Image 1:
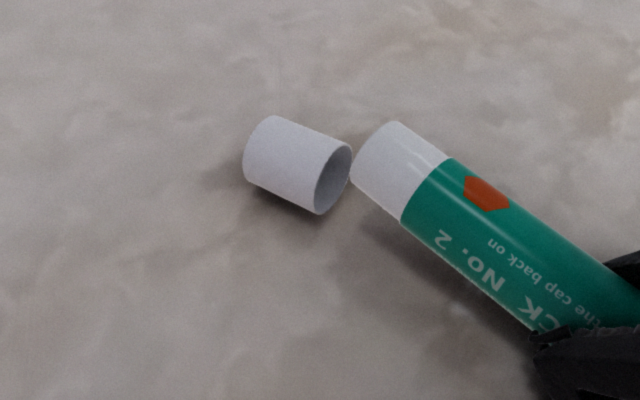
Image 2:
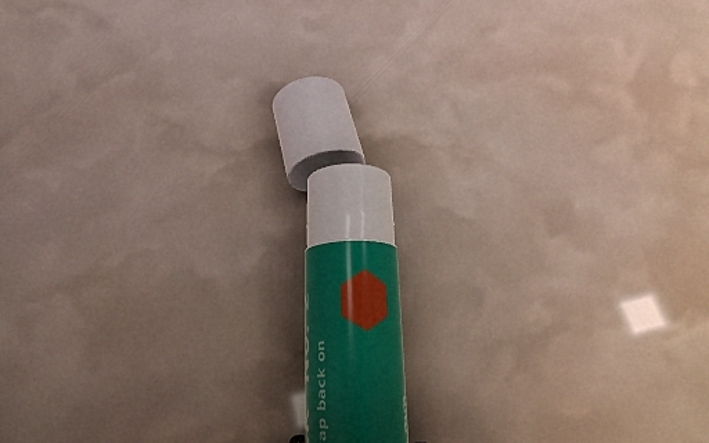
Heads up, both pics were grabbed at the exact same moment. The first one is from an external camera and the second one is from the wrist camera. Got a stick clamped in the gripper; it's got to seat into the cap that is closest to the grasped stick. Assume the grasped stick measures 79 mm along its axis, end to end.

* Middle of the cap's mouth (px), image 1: [333, 179]
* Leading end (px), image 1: [374, 152]
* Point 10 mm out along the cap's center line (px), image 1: [367, 194]
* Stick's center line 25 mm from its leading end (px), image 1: [460, 217]
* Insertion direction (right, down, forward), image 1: [-0.84, -0.39, 0.37]
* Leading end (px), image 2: [348, 179]
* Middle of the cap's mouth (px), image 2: [327, 171]
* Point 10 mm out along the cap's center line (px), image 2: [336, 207]
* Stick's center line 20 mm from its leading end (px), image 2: [351, 271]
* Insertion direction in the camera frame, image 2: [-0.24, -0.89, 0.39]
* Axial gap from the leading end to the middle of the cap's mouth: 9.6 mm
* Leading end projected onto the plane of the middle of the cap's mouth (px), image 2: [338, 142]
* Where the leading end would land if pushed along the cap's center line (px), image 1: [339, 137]
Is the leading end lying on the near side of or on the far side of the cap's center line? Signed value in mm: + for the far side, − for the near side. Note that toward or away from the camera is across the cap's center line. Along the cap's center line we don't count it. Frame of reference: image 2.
-11.2
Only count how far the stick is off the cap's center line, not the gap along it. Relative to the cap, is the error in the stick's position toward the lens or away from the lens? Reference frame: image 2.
Toward the lens
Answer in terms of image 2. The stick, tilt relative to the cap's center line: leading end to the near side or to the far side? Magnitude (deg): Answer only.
6 degrees to the near side
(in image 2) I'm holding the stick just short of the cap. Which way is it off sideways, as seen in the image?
Right.
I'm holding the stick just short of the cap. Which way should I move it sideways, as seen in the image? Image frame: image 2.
Left.
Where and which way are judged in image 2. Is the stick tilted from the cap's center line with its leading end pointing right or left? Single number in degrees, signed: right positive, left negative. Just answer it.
13
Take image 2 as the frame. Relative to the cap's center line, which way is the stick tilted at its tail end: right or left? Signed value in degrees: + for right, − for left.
-13
